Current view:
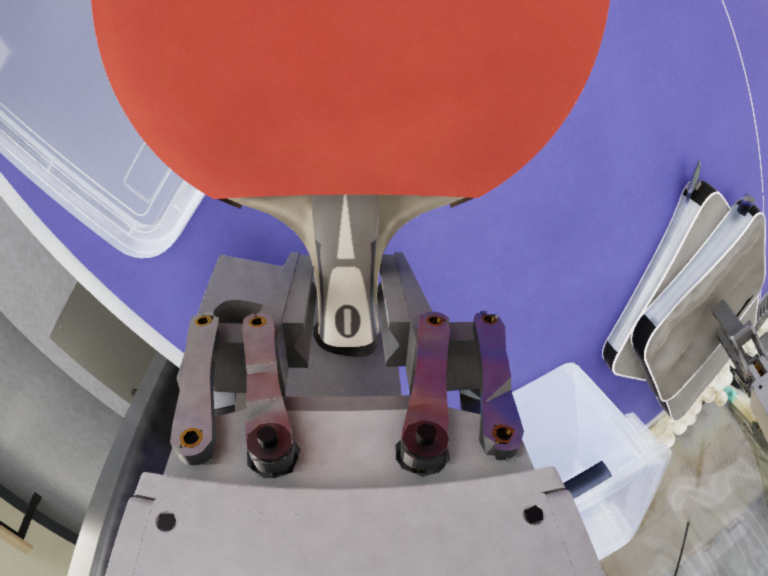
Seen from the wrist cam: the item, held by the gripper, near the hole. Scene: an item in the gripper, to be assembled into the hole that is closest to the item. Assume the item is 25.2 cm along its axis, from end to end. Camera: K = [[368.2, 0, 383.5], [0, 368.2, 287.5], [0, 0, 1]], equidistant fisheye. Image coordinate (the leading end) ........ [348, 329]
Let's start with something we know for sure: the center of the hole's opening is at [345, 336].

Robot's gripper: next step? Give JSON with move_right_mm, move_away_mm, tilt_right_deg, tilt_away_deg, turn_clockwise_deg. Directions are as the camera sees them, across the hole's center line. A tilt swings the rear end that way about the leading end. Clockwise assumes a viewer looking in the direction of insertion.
{"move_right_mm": 0.1, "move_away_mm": 0.1, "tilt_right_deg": 12, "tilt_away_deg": 12, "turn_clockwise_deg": 0}
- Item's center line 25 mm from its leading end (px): [347, 304]
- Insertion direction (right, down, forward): [-0.31, 0.70, 0.64]
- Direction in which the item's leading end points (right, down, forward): [-0.06, 0.62, 0.78]
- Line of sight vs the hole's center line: 41°
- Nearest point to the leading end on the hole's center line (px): [348, 329]
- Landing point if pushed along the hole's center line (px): [345, 336]
